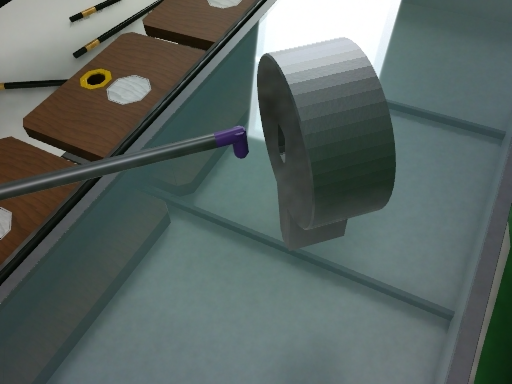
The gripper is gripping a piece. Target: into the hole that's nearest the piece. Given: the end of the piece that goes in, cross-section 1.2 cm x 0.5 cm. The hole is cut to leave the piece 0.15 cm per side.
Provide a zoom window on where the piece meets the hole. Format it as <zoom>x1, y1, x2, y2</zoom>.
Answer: <zoom>100, 20, 330, 250</zoom>
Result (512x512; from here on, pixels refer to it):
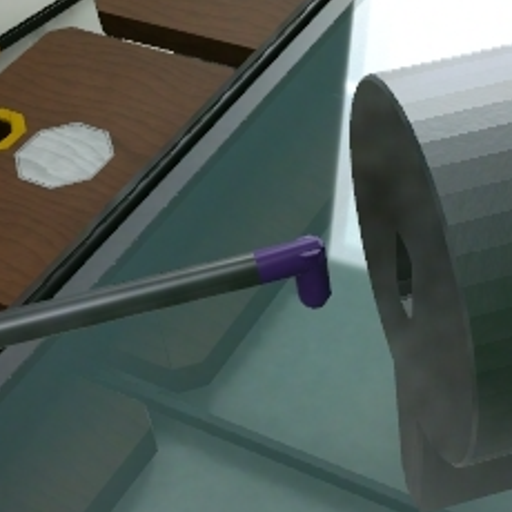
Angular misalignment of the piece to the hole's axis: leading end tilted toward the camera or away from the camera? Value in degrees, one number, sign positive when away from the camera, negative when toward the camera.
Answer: -1
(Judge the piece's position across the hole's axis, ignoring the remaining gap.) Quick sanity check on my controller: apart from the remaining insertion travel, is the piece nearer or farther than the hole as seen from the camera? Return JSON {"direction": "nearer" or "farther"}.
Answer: {"direction": "nearer"}
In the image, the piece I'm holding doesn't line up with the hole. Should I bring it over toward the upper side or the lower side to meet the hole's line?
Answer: lower
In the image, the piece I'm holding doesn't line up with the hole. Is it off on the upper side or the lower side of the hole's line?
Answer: upper
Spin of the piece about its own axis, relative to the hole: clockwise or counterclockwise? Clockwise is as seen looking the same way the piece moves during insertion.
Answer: Counterclockwise
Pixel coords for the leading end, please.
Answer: (327, 269)
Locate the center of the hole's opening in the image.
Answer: (404, 276)
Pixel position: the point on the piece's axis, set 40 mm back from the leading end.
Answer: (66, 333)
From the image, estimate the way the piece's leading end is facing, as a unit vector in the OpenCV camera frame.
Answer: [0.96, -0.25, 0.12]
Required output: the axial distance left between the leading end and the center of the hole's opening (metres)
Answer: 0.0122 m
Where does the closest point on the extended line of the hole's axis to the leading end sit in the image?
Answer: (330, 295)
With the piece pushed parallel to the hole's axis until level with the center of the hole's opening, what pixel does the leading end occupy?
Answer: (403, 251)
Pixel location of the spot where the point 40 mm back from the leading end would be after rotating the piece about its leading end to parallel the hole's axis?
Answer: (66, 333)
